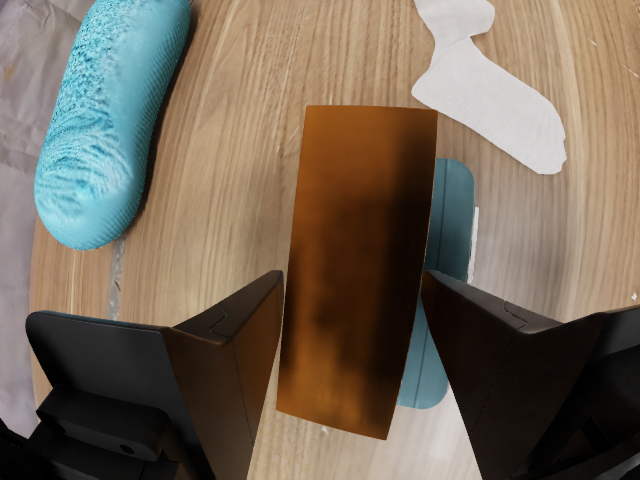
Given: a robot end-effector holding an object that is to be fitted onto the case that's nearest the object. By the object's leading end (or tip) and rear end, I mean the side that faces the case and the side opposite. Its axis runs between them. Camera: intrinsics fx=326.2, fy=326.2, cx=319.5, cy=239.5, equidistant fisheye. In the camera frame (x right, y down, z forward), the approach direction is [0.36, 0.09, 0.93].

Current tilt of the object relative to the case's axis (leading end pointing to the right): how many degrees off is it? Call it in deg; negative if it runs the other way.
-1
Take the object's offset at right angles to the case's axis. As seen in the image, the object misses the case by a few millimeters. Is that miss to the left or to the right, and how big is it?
To the right, 1 mm
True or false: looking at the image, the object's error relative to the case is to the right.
True
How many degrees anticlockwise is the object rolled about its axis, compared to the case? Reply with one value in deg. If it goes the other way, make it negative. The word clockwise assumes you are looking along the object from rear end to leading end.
-1
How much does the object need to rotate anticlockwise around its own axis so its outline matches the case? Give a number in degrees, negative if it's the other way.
1
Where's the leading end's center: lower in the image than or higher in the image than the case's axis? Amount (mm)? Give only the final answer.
Higher, 5 mm
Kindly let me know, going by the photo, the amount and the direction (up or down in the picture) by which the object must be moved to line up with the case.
Down, 5 mm
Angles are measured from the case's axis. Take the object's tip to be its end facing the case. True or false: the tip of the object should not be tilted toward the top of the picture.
True
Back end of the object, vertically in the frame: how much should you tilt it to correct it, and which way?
8°, up
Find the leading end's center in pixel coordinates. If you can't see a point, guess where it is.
(373, 265)
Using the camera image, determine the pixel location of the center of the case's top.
(376, 277)
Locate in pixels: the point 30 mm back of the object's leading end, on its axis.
(357, 276)
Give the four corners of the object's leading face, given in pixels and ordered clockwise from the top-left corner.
(340, 135), (437, 142), (400, 388), (313, 369)
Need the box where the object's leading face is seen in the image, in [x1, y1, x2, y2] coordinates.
[313, 135, 437, 388]
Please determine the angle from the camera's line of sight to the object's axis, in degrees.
12 deg
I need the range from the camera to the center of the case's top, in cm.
14.2 cm
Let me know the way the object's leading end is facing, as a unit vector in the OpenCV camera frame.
[0.33, -0.04, 0.94]
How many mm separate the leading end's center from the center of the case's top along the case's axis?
Hard to tell when looking along the axis: roughly 5 to 20 mm. A look from the side would settle it.
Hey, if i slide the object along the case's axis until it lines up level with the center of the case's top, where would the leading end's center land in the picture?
(378, 265)
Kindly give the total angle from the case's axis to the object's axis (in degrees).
8 deg
